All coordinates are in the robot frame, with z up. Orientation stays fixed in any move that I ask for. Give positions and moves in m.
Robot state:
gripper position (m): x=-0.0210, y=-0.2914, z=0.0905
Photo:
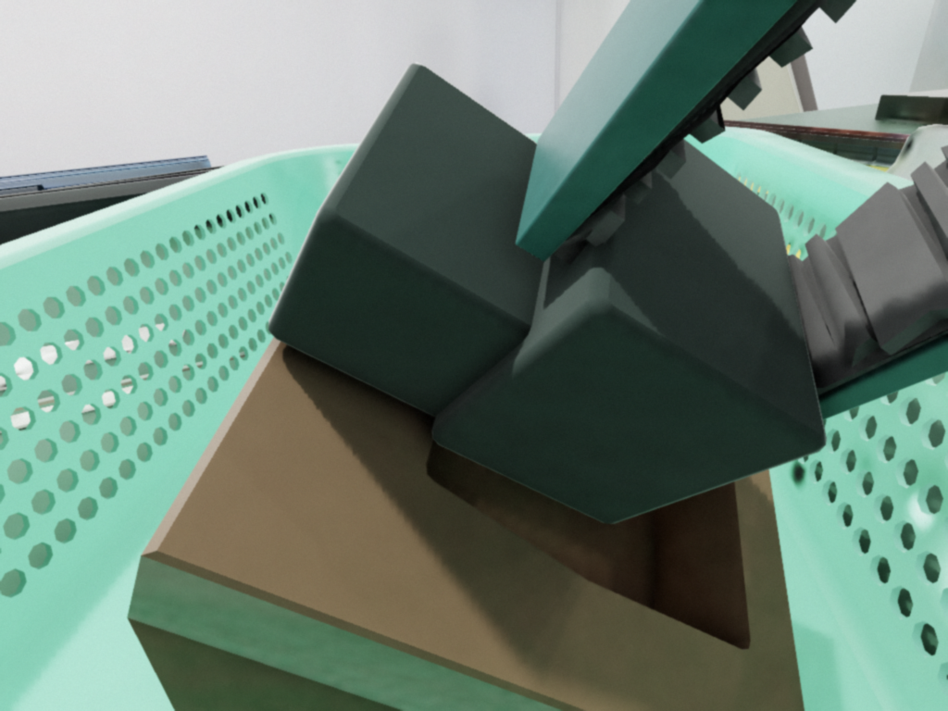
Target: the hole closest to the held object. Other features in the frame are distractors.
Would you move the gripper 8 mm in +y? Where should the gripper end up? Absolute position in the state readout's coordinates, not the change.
x=-0.0210, y=-0.2834, z=0.0905
